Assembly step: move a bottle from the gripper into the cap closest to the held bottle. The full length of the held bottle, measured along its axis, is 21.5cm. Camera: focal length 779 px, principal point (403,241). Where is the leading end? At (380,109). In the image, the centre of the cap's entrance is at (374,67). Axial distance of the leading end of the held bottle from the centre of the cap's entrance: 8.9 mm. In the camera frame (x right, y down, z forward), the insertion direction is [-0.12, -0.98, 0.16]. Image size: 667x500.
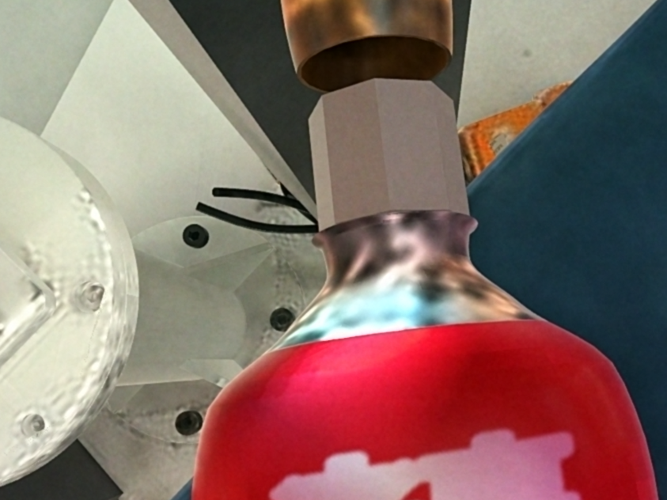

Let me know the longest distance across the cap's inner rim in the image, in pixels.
147

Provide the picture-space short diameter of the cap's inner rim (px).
56

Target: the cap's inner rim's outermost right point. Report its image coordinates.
(448,59)

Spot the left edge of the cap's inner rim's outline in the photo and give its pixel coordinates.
(301,76)

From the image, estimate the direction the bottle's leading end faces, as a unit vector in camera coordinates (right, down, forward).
[-0.11, -0.97, 0.23]

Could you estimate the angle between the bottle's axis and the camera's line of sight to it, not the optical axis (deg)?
66.9

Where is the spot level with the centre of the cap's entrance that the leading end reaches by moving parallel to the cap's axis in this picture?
(374,60)

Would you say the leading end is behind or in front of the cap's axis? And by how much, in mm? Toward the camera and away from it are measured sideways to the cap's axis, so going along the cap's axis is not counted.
3.2 mm in front

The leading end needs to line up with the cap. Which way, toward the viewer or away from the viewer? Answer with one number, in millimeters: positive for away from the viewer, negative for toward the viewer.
3.2

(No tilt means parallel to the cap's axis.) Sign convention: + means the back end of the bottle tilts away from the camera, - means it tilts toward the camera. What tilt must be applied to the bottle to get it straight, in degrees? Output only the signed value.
+4.4

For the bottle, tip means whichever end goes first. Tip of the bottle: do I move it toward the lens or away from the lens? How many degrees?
Toward the lens, 4.4°
